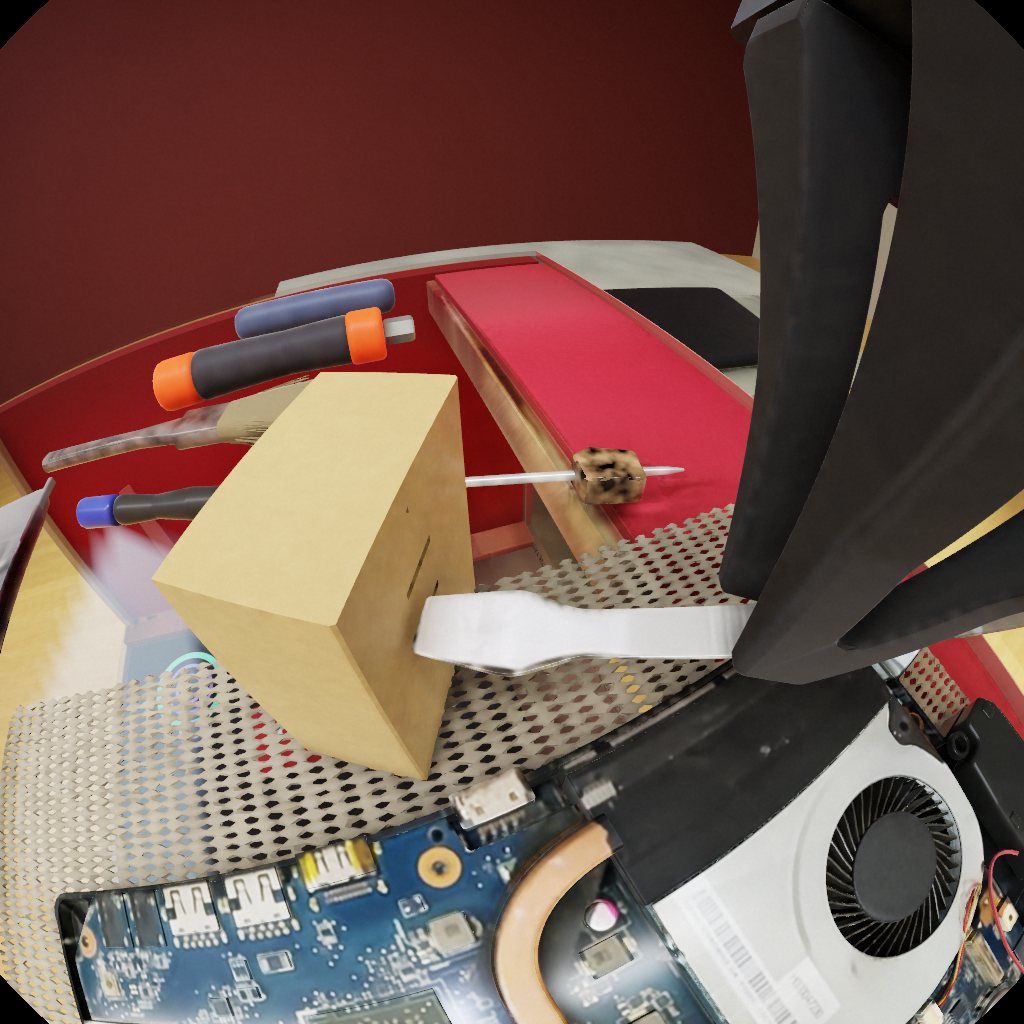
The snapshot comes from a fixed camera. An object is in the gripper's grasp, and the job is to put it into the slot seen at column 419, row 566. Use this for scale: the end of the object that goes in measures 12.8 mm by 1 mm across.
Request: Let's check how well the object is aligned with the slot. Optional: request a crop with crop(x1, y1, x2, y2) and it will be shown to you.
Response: crop(250, 410, 650, 810)
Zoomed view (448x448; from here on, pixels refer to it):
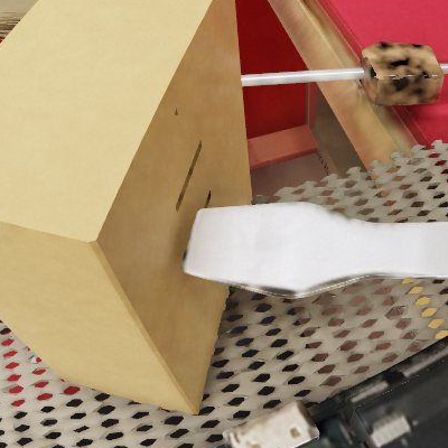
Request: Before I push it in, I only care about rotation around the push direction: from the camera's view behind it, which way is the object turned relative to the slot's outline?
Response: Counterclockwise
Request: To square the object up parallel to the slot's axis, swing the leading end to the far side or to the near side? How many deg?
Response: near side, 4.9°
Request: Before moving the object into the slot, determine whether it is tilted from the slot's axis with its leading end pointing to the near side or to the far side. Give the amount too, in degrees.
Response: far side, 4.9°
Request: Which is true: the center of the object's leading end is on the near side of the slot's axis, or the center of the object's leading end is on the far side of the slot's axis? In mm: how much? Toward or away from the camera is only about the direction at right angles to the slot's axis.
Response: near side, 1.6 mm
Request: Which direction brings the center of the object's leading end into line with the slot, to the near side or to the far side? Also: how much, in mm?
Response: far side, 1.6 mm
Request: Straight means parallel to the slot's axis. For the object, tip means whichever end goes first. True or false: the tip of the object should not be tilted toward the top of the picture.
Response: False
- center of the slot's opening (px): [189, 174]
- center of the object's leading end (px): [185, 241]
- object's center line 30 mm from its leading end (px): [397, 248]
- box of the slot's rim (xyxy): [175, 138, 202, 213]
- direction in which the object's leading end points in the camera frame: [-0.98, 0.01, 0.18]
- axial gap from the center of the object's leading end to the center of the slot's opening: 1.3 mm
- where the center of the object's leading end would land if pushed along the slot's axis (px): [176, 239]
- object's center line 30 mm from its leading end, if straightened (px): [394, 269]
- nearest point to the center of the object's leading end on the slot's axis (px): [197, 176]
